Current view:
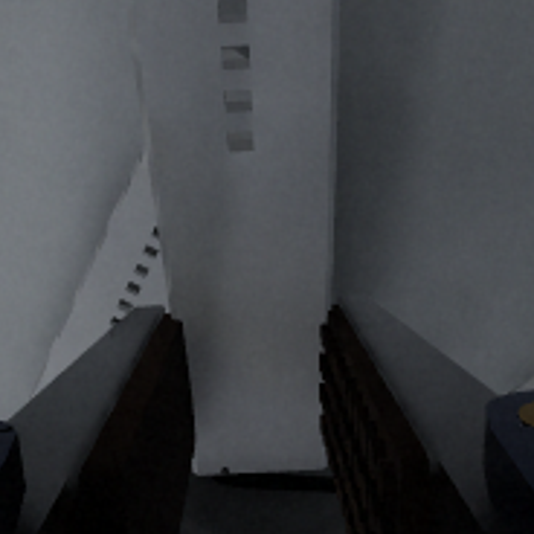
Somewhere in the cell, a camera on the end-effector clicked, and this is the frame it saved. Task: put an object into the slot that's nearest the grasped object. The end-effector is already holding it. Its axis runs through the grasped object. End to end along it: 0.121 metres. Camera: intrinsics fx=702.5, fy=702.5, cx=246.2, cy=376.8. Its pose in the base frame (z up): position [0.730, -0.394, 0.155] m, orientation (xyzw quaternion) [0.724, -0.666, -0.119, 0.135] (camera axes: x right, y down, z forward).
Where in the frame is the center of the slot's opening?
(280, 482)

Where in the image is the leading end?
(259, 467)

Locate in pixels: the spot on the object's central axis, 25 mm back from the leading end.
(252, 347)

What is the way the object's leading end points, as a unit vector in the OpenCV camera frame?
[0.05, 0.76, 0.65]

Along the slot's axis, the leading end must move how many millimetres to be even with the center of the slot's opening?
2.8 mm

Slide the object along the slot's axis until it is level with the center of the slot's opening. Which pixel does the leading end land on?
(258, 483)

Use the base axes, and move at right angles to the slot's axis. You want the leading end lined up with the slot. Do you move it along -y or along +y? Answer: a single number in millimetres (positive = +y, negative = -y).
-3.7

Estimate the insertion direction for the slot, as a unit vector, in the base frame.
[-1.00, 0.00, 0.00]

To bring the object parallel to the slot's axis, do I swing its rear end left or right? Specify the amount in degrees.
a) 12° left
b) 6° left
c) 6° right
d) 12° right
c

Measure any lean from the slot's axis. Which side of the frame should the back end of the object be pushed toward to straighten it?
Right

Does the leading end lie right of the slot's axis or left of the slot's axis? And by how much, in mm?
3.6 mm left

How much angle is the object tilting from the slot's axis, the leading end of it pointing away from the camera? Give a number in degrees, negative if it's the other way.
20

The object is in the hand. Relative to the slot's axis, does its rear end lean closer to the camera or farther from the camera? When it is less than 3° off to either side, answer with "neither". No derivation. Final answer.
closer

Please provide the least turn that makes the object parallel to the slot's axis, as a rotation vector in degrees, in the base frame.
[0, 19, -8]
